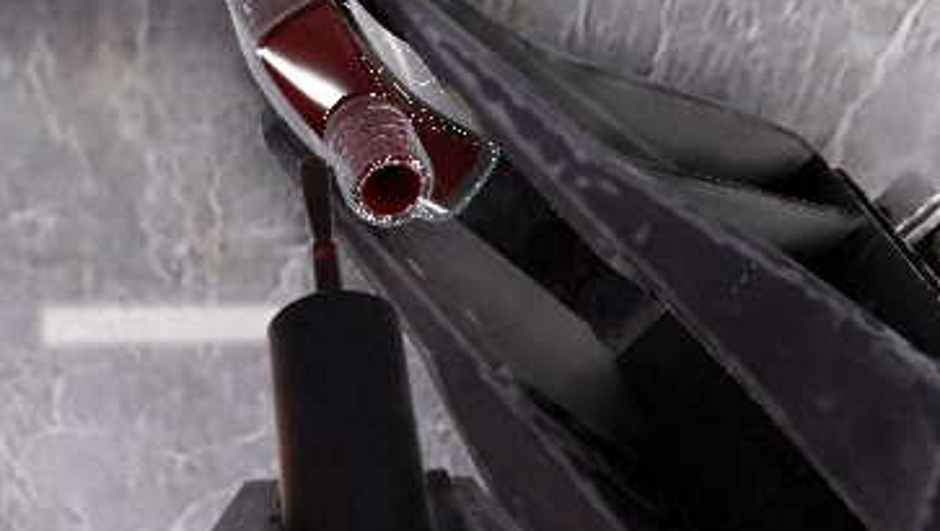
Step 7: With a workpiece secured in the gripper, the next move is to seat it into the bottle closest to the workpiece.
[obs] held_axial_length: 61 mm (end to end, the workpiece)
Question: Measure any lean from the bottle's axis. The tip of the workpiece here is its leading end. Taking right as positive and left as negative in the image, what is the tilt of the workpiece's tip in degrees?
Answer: 8°
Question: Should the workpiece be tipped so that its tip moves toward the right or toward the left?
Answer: Its tip should move toward the left.
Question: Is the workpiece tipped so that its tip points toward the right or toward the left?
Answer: Its tip points toward the right.
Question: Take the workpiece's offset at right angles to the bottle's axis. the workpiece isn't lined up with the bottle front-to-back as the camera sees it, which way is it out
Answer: forward, toward the camera
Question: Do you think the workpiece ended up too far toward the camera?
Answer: Yes
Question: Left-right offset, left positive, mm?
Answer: 8 mm
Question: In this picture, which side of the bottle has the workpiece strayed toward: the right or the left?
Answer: It has strayed toward the left.
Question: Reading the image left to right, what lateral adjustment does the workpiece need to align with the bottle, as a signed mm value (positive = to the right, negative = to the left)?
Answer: +8 mm
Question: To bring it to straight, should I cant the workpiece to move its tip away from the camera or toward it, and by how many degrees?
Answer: Tip away from the camera, 14°
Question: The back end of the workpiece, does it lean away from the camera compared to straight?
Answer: Yes
